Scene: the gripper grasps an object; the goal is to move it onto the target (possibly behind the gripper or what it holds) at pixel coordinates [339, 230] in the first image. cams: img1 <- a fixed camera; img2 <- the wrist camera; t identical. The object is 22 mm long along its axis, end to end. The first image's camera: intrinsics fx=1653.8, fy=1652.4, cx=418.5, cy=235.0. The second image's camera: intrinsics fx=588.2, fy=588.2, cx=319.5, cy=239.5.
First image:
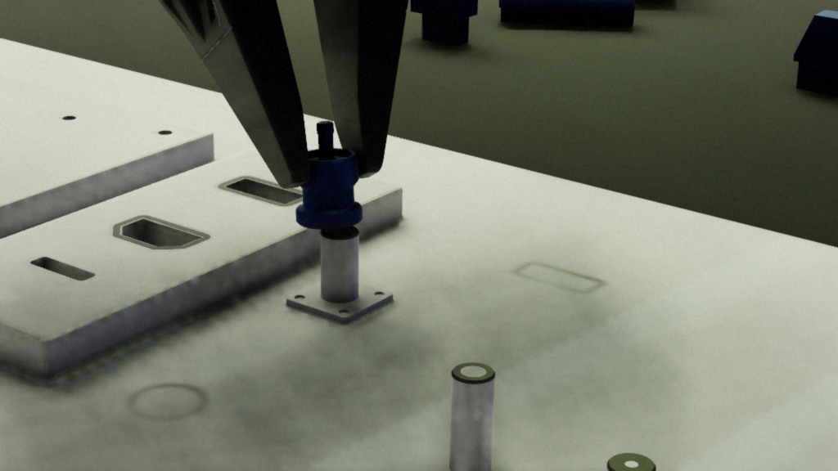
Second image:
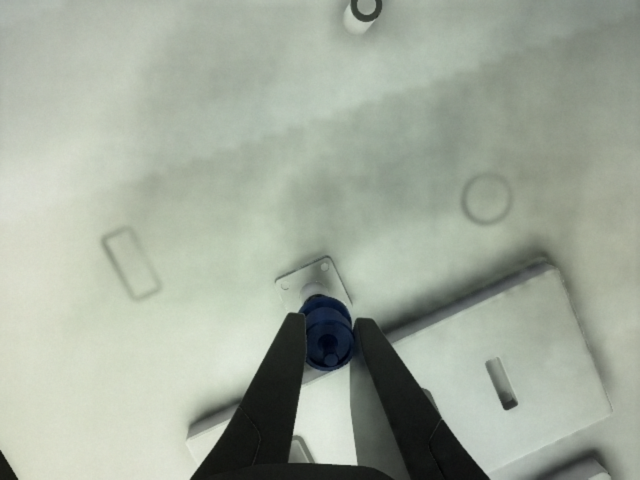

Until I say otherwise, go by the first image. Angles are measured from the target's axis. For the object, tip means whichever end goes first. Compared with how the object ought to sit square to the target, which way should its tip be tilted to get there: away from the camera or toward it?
Away from the camera

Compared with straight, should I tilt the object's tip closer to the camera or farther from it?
Farther from the camera.

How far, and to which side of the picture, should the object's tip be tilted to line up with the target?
2° to the left

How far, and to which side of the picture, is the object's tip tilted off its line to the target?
2° to the right

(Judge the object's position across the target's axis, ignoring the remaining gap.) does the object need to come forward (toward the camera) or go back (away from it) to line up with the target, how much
forward, 2 mm

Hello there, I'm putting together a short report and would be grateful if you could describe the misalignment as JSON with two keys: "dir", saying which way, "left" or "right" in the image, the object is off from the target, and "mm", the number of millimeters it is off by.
{"dir": "left", "mm": 2}
